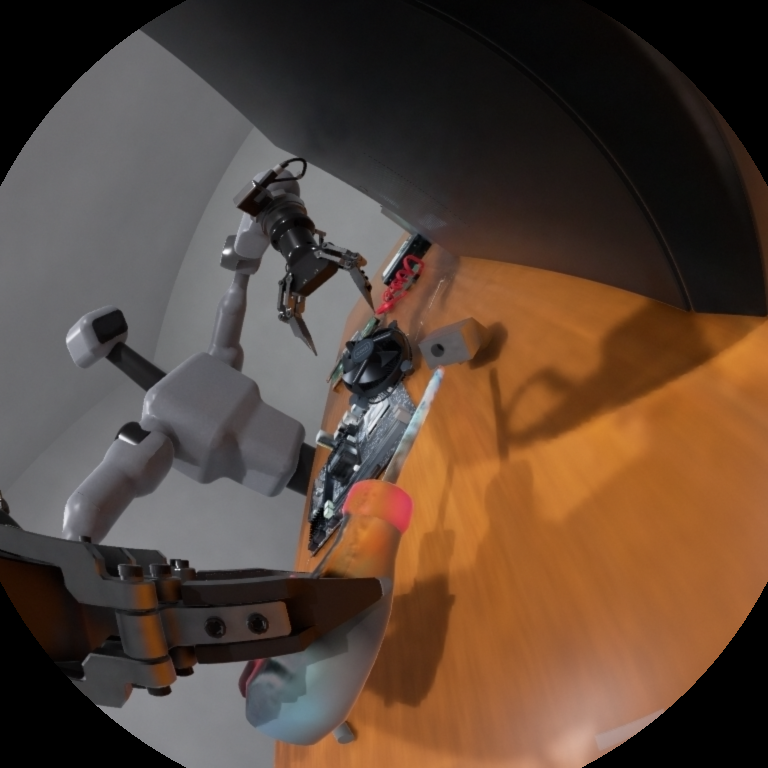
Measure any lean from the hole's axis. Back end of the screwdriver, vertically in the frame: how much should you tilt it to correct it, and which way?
8°, up
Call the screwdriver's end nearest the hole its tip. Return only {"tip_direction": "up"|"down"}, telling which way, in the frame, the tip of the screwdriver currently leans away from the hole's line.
{"tip_direction": "up"}
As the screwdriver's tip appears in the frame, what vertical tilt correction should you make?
Tip tilted down
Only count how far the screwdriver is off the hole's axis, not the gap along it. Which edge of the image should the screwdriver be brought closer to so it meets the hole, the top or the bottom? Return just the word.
top
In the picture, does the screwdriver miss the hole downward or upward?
It misses downward in the picture.
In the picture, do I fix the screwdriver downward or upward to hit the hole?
Fix it upward in the picture.
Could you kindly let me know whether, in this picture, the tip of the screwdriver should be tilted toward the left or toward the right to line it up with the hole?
The tip should be tilted toward the right.
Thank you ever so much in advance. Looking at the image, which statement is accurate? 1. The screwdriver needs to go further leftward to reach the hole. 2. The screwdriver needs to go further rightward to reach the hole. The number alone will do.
1
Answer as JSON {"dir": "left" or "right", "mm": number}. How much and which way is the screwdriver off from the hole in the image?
{"dir": "right", "mm": 9.0}
